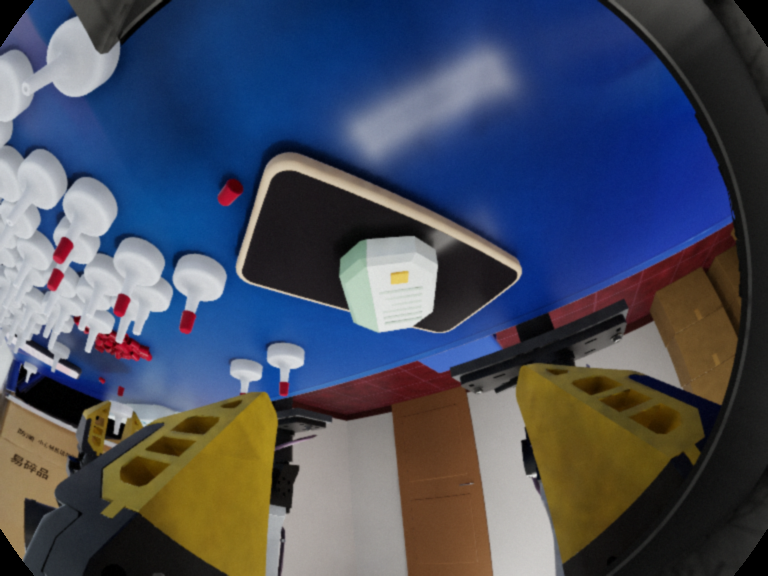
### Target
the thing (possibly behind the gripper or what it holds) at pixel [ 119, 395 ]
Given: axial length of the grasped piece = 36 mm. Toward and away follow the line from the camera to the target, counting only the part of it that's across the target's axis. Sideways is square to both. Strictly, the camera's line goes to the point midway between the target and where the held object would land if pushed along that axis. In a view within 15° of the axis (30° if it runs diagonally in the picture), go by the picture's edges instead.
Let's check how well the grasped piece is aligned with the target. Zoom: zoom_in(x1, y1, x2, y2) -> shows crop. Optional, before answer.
zoom_in(60, 370, 160, 470)
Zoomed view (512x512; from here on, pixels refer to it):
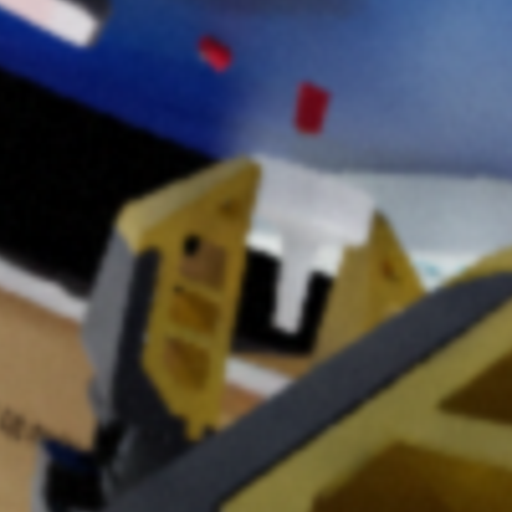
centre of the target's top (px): x=306, y=131
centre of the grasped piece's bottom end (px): x=312, y=179
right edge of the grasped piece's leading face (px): x=374, y=200
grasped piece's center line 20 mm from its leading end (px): x=296, y=262
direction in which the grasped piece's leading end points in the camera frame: [-0.05, -0.82, 0.58]
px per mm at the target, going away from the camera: 0.7
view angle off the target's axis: 80°
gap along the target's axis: 11 mm
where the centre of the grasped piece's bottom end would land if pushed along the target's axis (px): x=320, y=135
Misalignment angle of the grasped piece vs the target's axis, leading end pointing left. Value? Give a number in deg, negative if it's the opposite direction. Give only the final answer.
-1
